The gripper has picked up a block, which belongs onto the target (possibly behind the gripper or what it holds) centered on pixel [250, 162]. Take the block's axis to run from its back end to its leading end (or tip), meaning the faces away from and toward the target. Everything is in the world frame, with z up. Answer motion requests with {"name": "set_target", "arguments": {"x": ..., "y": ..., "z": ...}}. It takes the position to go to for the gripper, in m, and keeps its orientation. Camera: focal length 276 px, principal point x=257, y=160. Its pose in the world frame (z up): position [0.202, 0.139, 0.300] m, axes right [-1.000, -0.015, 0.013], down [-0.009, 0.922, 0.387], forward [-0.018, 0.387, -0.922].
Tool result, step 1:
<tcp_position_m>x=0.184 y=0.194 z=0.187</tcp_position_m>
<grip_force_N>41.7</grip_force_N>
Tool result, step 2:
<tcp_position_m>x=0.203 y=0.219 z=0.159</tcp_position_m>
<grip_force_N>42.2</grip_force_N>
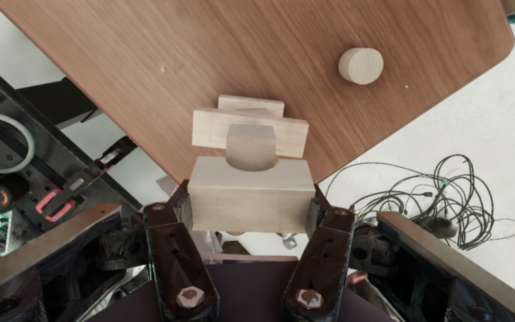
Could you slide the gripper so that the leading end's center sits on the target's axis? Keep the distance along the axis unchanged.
{"name": "set_target", "arguments": {"x": 0.204, "y": 0.211, "z": 0.159}}
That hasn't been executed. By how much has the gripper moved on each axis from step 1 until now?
x=0.019 y=0.025 z=-0.028
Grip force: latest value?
42.2 N
